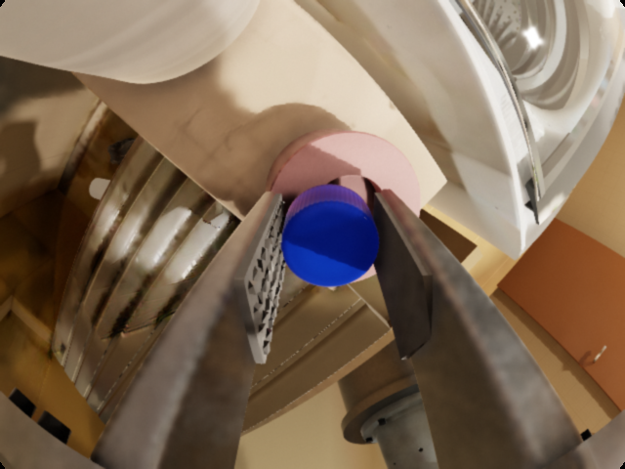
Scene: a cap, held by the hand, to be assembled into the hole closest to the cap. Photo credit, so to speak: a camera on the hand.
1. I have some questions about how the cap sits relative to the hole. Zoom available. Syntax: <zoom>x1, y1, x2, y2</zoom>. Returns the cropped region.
<zoom>200, 120, 410, 330</zoom>
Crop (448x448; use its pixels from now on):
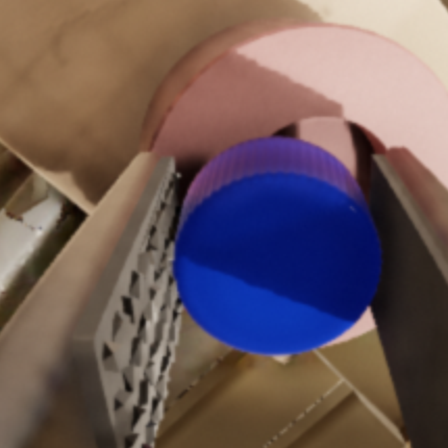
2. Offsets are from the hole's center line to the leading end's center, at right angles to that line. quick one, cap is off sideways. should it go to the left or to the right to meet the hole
to the right
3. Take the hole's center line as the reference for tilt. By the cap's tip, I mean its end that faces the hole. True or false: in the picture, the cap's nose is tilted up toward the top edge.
True
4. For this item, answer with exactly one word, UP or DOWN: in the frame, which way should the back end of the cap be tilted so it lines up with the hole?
UP
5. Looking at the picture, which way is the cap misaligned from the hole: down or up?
Down
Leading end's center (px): (274, 224)
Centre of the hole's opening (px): (319, 203)
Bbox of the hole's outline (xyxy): [232, 116, 399, 281]
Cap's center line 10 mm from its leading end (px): (276, 253)
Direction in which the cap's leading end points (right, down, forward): [0.03, -0.47, 0.88]
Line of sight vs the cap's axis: 26 degrees
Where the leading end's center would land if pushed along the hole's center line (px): (266, 211)
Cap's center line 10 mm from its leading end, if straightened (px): (289, 249)
